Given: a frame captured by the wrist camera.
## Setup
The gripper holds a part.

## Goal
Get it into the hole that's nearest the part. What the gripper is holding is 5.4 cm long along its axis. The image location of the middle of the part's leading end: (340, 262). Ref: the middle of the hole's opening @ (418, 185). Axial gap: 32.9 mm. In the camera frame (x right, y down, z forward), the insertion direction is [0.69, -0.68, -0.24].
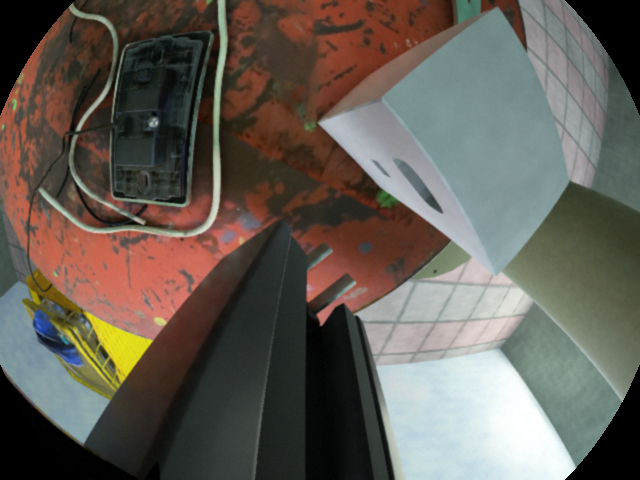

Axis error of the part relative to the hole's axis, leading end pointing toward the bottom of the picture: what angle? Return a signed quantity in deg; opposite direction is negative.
4
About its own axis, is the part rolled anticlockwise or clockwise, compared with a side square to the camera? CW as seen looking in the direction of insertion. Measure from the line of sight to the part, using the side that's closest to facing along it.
Clockwise
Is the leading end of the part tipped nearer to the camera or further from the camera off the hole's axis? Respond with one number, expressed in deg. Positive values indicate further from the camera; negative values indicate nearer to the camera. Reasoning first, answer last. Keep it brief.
If it were straight, the part would be seen about 104° from end-on
It's seen about 86° from end-on
Its back end leans 104 - 86 = 18° nearer to the camera, so its leading end points further from the camera
Final answer: 18
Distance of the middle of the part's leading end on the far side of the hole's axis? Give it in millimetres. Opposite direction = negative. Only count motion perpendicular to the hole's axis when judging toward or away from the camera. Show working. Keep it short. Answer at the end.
Leading end at (340, 262), hole at (418, 185)
Gap along the axis ≈ 32.9 mm
Pushed straight in, it lands at (422, 184)
Its miss has a component of 4.3 px nearer to the camera
Scale that way ≈ 0.73 px/mm
Offset = 4.3 / 0.73 = 5.9 mm
Final answer: -5.9
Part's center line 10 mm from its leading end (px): (313, 283)
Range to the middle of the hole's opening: 7.5 cm
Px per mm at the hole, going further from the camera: 0.7
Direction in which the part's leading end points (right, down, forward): [0.79, -0.61, 0.06]
